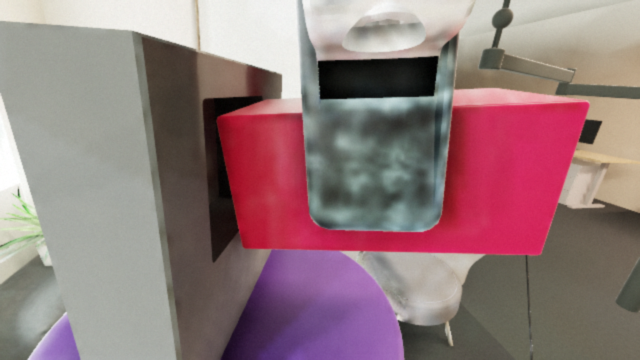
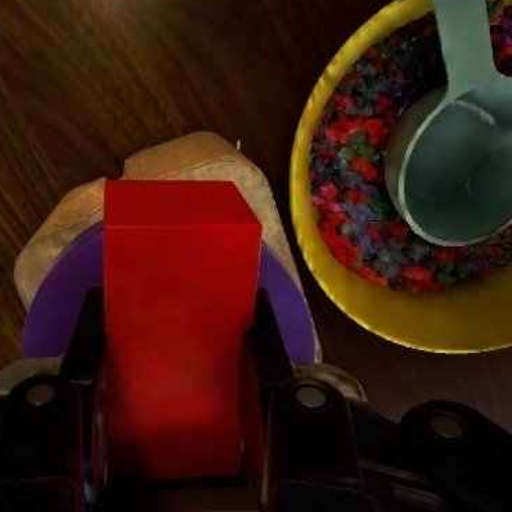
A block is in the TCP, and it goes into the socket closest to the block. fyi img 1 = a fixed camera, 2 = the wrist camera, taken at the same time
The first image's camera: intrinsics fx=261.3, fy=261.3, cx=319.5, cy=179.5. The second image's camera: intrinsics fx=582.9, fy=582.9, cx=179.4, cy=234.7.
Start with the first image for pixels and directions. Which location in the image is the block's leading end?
(254, 165)

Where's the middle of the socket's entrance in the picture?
(241, 166)

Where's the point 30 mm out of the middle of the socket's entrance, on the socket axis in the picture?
(367, 179)

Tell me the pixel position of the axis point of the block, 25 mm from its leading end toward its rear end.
(357, 164)

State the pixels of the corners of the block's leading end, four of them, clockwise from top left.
(213, 116), (264, 99), (277, 192), (241, 250)

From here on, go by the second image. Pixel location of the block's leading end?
(168, 435)

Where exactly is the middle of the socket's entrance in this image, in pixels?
(176, 444)

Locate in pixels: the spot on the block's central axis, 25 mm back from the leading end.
(171, 345)

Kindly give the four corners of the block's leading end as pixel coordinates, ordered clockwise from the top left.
(107, 399), (217, 395), (239, 477), (106, 484)

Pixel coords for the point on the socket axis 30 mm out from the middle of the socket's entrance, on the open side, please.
(177, 328)

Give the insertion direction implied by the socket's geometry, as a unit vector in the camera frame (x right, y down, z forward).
[-0.01, 0.97, 0.25]

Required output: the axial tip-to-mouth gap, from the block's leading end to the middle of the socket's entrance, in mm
2.5

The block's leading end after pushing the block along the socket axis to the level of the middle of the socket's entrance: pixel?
(168, 444)

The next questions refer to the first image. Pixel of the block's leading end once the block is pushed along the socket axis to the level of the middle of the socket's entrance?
(244, 164)

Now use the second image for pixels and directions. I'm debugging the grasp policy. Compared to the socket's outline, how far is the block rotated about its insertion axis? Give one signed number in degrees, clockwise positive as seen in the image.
-4°

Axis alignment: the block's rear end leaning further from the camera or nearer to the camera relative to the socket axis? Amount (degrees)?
7° nearer

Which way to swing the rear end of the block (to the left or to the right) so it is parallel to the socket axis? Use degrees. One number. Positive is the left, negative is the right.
2

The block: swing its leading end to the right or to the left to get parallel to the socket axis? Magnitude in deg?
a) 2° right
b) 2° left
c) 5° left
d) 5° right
a

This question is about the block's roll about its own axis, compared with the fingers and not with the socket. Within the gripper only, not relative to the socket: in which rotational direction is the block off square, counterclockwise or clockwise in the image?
Counterclockwise

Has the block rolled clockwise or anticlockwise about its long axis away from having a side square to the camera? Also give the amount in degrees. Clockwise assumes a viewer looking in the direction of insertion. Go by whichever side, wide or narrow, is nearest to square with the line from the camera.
7° anticlockwise

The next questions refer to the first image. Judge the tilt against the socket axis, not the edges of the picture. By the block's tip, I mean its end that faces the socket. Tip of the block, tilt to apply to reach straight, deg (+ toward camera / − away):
4°

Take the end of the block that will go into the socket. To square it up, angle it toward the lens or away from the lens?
Toward the lens

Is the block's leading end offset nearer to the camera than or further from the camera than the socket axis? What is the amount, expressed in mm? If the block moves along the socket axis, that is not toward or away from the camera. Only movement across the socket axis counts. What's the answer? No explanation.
1.9 mm further

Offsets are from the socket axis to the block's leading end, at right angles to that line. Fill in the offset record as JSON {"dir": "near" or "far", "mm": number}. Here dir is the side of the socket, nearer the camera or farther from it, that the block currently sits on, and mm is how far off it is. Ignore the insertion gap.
{"dir": "far", "mm": 1.9}
